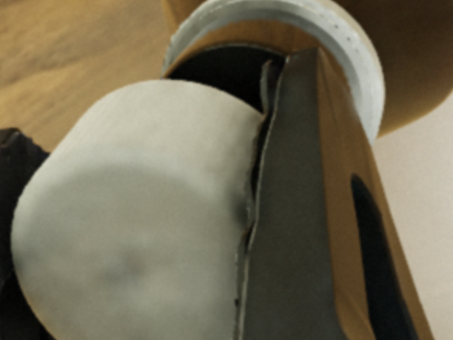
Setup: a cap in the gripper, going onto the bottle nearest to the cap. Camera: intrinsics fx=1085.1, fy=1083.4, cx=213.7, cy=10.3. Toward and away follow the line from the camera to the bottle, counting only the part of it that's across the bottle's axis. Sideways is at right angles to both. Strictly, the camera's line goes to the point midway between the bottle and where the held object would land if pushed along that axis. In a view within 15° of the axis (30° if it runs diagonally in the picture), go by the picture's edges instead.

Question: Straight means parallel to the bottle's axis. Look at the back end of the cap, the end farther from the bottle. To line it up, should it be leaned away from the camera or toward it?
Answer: Toward it

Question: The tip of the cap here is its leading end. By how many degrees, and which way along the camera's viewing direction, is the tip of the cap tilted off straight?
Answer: 5° toward the camera

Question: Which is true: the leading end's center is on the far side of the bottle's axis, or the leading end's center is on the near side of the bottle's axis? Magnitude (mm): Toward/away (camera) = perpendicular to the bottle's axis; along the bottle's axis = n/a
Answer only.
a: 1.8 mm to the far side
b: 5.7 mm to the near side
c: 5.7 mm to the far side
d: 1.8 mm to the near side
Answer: c

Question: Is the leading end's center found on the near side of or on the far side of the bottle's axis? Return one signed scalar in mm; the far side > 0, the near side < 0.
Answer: 5.7

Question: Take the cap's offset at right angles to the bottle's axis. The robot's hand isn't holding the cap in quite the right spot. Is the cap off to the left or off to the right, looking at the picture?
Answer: It's off to the left.

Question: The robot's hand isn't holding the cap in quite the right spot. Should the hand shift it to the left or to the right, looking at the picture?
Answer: It should shift it to the right.
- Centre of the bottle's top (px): (244, 140)
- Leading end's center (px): (185, 199)
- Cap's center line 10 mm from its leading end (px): (157, 248)
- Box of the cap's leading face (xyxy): [63, 78, 316, 310]
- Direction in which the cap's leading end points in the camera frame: [0.28, -0.36, 0.89]
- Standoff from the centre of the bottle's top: 9.1 mm
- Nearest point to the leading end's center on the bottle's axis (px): (226, 172)
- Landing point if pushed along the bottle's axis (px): (205, 166)
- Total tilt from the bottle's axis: 5°
